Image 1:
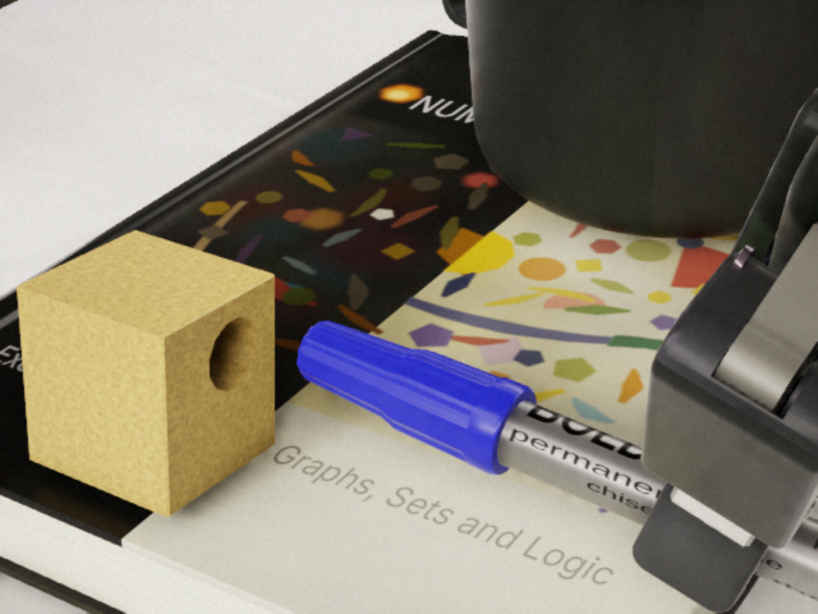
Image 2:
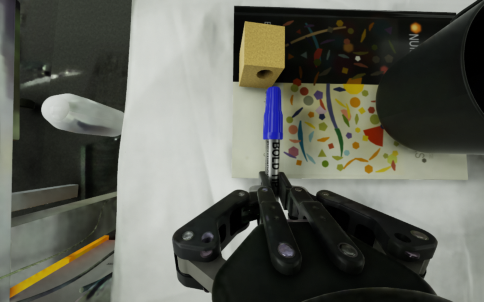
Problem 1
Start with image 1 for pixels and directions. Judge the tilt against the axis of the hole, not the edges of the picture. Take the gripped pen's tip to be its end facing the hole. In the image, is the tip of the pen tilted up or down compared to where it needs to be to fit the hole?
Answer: up
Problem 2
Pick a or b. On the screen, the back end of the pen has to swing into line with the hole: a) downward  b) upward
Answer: b
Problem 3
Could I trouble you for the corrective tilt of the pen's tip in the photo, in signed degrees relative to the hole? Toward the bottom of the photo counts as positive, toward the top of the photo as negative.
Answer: +4°
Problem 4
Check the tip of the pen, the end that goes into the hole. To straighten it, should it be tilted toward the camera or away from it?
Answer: Away from it
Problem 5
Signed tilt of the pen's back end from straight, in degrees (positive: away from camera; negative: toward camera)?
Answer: +4°
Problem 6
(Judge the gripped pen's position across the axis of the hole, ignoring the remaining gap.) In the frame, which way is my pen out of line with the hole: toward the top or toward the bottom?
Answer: top
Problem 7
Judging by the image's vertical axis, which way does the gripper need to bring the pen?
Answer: Down
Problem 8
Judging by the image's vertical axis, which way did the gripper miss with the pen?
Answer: Up
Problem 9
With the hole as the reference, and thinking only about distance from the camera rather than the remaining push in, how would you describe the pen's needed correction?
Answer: Closer to the camera
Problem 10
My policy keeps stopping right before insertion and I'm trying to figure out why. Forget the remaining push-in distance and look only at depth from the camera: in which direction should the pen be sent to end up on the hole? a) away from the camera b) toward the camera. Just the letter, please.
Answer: b
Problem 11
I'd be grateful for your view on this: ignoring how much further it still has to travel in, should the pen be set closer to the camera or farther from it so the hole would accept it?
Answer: closer
